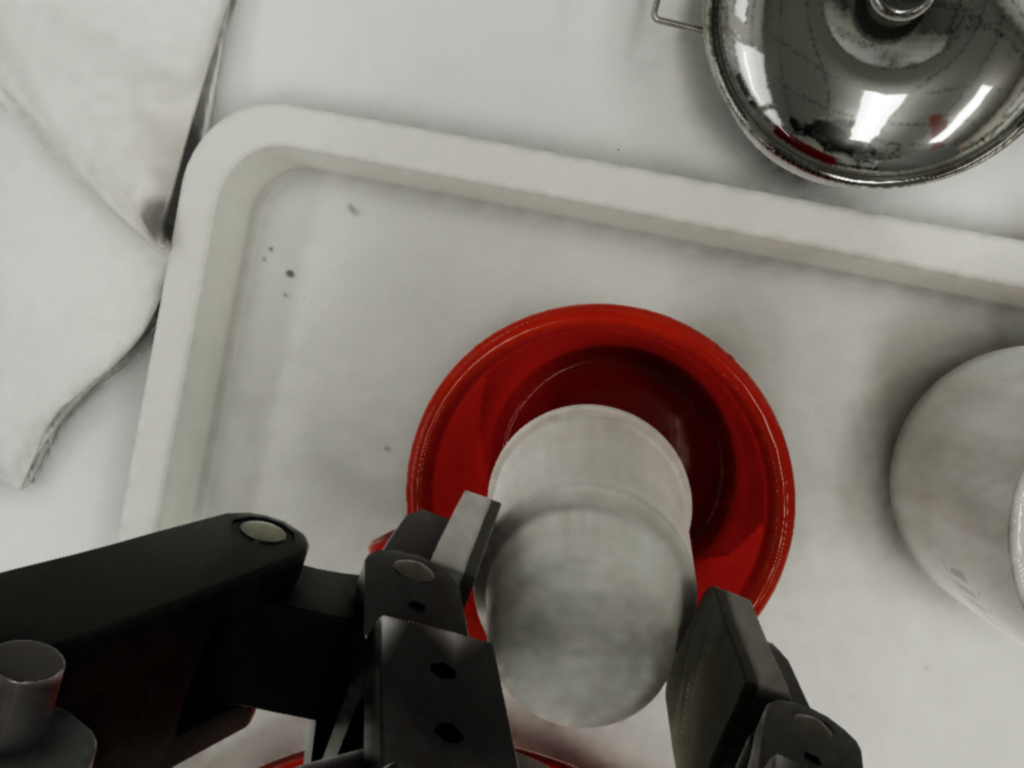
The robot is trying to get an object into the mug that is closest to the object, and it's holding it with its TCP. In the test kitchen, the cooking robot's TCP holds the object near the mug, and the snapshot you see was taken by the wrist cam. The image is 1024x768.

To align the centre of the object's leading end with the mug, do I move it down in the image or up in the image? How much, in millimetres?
Down, 0.5 mm

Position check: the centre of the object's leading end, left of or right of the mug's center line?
Left

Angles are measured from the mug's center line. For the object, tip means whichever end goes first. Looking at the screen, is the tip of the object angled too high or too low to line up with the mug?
Too high

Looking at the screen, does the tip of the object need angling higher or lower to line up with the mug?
Lower

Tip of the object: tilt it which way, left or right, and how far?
3° to the right

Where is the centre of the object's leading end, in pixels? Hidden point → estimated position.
(588, 502)

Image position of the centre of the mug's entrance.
(594, 498)

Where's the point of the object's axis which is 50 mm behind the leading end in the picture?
(582, 597)

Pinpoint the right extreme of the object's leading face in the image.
(692, 503)

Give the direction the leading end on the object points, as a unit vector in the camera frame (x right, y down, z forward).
[0.10, -0.20, 0.97]

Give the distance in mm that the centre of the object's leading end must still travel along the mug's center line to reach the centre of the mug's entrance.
Unclear when looking along the axis: probably 0 to 15 mm. A look from the side would settle it.

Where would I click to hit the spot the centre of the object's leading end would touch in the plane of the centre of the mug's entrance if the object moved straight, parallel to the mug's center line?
(592, 496)

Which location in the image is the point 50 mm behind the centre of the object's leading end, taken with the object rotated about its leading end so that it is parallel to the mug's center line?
(567, 544)
